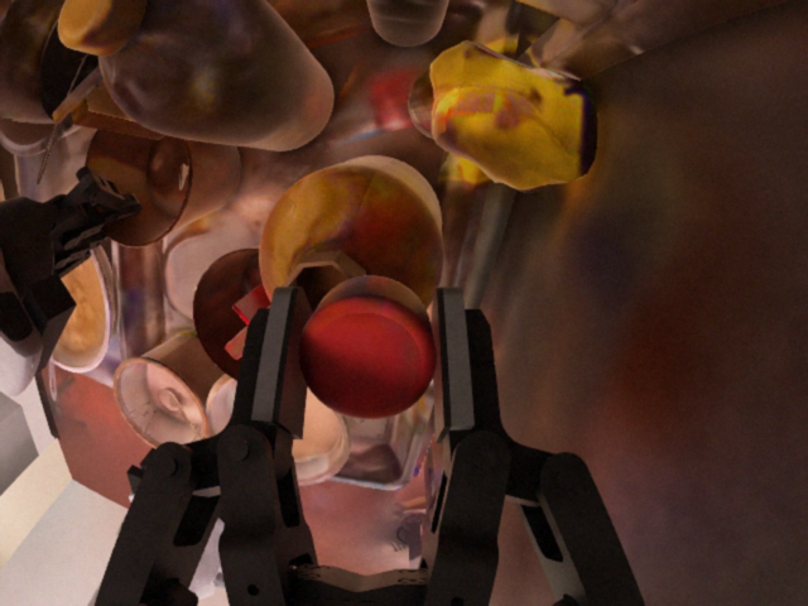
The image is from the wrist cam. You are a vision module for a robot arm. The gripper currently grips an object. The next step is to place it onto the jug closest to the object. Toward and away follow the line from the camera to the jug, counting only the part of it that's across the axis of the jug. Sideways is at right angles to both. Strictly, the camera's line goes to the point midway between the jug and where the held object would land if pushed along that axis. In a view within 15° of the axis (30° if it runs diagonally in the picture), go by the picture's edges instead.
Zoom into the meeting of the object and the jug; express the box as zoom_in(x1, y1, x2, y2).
zoom_in(240, 80, 560, 400)
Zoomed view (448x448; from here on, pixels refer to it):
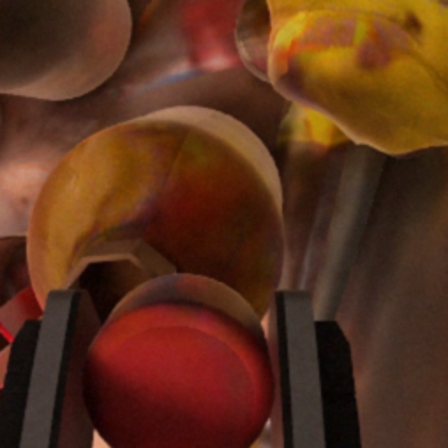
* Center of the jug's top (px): (114, 312)
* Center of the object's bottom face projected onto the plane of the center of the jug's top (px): (188, 331)
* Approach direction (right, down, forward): [0.00, -0.33, 0.94]
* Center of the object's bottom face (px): (184, 353)
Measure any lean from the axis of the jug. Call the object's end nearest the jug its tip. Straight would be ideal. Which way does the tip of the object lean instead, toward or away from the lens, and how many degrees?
Away from the lens, 2.1°
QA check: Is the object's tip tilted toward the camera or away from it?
The tip is tilted 2.1° away from the camera.
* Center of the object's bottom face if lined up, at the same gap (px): (102, 332)
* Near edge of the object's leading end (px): (216, 279)
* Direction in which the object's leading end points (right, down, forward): [-0.02, -0.30, 0.95]
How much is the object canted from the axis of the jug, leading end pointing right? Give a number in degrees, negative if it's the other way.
-0.2
